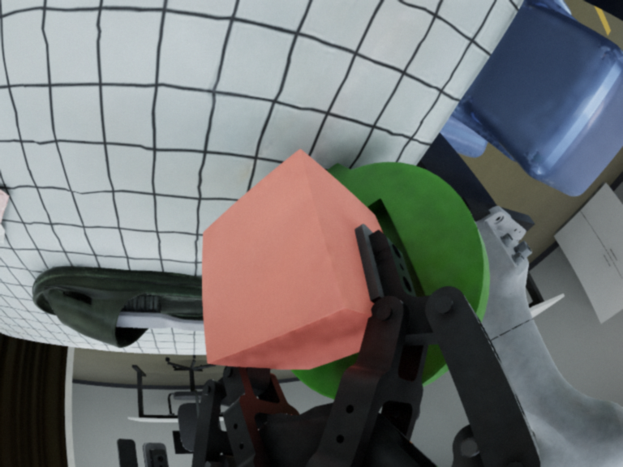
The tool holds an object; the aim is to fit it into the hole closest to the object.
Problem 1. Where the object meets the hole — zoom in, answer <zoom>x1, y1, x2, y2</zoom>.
<zoom>180, 127, 520, 467</zoom>
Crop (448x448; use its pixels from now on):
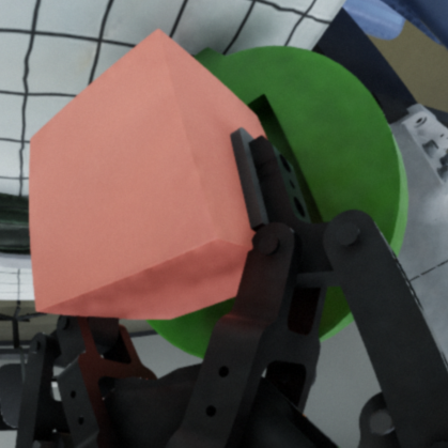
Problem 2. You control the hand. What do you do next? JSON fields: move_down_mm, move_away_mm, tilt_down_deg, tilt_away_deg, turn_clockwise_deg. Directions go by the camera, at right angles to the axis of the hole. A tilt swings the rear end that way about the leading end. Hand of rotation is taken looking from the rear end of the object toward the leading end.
{"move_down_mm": -12.8, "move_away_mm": 9.4, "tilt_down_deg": 1, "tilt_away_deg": 1, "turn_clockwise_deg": -1}
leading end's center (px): [216, 218]
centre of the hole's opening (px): [227, 192]
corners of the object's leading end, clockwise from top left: [144, 183], [258, 113], [317, 264], [171, 319]
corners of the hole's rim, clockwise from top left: [157, 165], [264, 91], [326, 228], [186, 292]
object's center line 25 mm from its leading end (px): [180, 205]
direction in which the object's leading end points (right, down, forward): [0.62, 0.35, 0.70]
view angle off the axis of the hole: 36 degrees
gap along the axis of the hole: 13.7 mm
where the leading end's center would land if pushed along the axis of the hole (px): [233, 224]
